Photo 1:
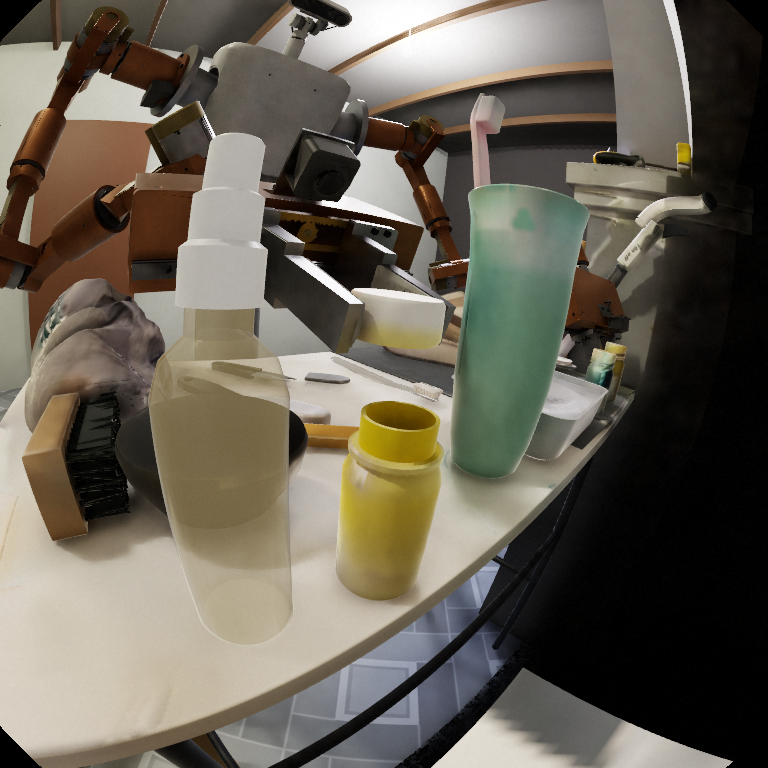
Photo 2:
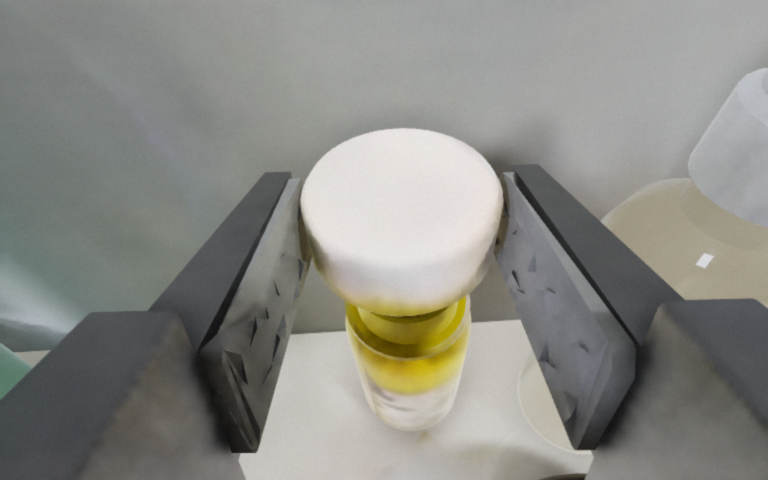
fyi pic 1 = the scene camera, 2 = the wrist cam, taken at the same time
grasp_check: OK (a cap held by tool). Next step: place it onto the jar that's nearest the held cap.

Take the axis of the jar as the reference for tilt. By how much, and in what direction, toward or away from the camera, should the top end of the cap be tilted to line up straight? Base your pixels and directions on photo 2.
2° toward the camera
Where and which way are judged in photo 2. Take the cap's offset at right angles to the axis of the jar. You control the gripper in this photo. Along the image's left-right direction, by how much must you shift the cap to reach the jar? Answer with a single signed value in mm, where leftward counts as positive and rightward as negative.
-0.6 mm
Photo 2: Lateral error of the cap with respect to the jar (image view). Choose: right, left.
Left
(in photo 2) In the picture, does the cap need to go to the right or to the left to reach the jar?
It needs to go to the right.
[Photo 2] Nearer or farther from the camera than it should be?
nearer
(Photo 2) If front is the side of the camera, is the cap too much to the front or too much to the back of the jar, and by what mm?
Too much to the front, 9.3 mm.
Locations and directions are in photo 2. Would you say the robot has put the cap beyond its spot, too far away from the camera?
No
